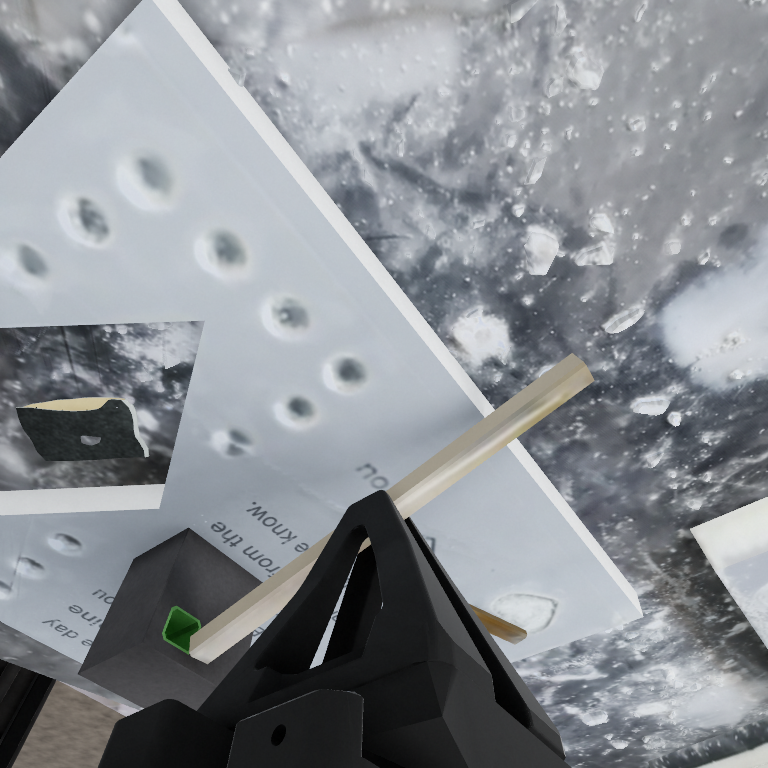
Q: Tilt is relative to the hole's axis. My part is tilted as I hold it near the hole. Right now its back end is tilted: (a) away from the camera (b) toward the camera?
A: a

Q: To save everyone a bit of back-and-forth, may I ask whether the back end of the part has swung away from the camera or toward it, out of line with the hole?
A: Away

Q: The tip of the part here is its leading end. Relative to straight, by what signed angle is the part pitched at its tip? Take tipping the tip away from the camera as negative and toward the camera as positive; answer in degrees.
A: +11°

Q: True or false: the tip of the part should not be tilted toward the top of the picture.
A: False

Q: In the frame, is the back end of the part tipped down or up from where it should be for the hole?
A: up

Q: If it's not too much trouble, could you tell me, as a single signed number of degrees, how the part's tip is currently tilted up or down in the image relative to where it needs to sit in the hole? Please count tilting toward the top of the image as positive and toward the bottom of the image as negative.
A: -10°

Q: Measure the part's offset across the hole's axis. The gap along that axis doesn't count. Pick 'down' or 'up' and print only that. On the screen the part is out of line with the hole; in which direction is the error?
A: down

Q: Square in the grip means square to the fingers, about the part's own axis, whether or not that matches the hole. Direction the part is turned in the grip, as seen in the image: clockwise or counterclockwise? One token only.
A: counterclockwise

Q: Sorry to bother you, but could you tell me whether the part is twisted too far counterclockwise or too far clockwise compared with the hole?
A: Counterclockwise
